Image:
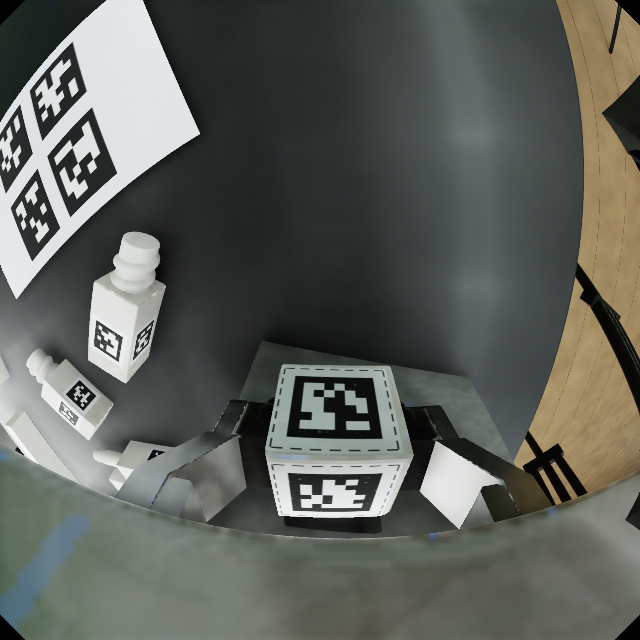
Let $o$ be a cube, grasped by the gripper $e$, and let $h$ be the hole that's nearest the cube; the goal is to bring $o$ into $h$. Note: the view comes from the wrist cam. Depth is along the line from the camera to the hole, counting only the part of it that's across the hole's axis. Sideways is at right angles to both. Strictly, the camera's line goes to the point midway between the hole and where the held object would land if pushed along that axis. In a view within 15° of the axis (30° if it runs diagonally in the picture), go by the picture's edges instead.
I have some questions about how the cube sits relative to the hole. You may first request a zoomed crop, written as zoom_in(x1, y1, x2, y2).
zoom_in(170, 360, 450, 640)
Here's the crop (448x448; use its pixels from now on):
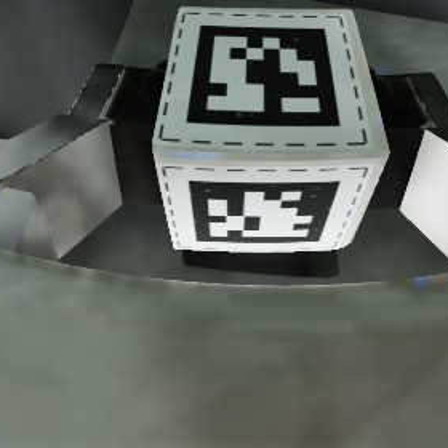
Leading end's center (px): x=260, y=180
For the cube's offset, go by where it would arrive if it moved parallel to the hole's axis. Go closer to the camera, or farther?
Farther.
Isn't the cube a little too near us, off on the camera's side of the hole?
Yes
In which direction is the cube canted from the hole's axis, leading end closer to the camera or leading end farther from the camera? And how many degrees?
Farther, 6°
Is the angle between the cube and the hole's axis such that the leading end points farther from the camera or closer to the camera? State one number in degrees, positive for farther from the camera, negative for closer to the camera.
6
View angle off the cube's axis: 32°
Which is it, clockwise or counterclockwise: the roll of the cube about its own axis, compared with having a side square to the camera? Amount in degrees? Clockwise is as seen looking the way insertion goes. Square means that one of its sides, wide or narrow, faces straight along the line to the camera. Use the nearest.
Counterclockwise, 5°
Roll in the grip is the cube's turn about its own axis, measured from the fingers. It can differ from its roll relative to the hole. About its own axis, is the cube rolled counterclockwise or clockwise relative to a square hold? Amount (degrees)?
Counterclockwise, 1°
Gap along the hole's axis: 15.2 mm
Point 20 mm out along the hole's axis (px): x=288, y=154
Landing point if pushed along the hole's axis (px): x=243, y=218
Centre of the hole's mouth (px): x=263, y=208
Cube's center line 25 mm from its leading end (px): x=268, y=92
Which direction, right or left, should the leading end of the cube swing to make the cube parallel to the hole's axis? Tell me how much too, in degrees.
Left, 9°
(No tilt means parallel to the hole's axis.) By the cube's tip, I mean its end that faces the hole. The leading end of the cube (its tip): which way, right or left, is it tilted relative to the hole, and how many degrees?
Right, 9°
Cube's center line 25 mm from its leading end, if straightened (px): x=297, y=89
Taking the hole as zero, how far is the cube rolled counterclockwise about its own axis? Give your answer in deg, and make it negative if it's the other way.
2
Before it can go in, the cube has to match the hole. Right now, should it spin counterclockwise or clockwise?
clockwise
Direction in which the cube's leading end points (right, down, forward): [-0.02, 0.87, 0.49]
